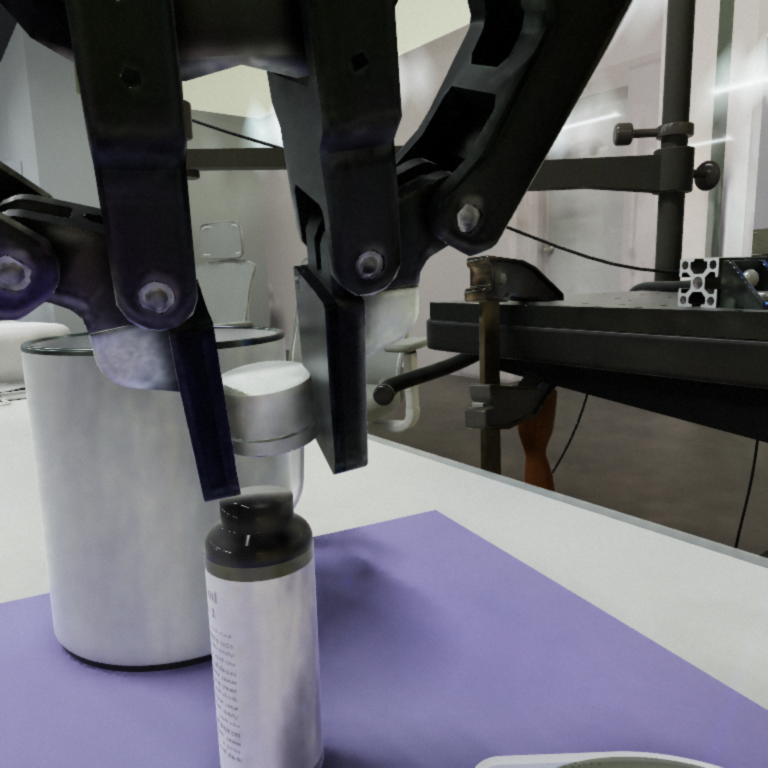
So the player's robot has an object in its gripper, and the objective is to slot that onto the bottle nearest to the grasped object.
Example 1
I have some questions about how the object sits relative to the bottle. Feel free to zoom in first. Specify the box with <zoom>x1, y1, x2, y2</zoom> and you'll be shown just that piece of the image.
<zoom>160, 340, 390, 570</zoom>
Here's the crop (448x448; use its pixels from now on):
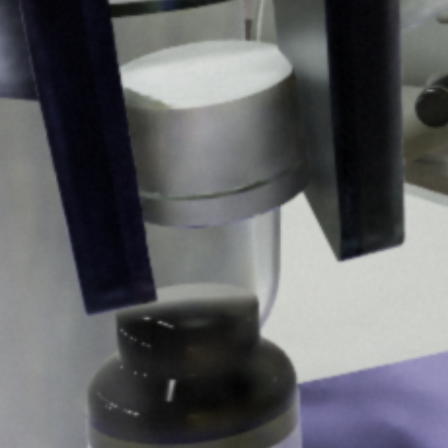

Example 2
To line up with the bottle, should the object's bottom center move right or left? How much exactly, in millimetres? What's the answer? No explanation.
Left, 4 mm

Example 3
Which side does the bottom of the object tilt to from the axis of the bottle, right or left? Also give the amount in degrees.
Right, 5.6 degrees

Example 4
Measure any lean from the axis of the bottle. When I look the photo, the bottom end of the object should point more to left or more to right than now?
left

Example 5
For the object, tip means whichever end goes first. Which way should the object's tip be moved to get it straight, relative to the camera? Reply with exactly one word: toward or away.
toward

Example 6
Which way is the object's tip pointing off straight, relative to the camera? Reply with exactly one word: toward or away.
away
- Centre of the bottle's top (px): (188, 305)
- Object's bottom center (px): (218, 183)
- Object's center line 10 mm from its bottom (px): (204, 100)
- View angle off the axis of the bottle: 70.9 degrees
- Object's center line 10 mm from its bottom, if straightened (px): (213, 94)
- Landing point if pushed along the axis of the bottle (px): (224, 309)
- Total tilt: 11.8 degrees
